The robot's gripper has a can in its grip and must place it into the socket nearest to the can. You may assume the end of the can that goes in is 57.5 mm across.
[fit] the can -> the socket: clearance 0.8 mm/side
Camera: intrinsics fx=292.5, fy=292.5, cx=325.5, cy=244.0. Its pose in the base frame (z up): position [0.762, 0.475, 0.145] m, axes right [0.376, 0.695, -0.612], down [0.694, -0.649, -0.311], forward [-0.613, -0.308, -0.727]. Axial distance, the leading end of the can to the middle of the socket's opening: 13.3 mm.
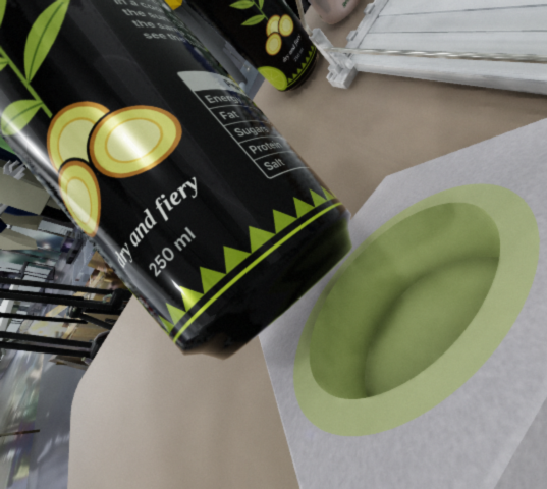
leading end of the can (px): [292, 300]
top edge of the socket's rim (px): [453, 202]
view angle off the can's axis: 88°
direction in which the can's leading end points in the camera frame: [0.66, 0.75, -0.03]
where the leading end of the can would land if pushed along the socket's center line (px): [325, 327]
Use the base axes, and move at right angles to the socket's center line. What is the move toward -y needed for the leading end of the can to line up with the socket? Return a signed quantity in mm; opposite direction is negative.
-22.9
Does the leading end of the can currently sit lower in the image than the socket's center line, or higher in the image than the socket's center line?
lower
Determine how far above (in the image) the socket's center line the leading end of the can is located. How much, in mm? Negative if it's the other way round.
-19.6
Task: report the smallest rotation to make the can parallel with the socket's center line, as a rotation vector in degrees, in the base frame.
[1, 18, 1]
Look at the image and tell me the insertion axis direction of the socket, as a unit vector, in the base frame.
[0.56, 0.00, -0.83]
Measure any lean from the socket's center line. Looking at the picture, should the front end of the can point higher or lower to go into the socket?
higher
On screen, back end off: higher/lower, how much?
Higher, 9°
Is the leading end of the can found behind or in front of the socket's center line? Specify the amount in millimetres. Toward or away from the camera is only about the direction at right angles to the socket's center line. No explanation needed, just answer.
12.3 mm behind
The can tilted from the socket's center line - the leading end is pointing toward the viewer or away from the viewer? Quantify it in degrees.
16° toward
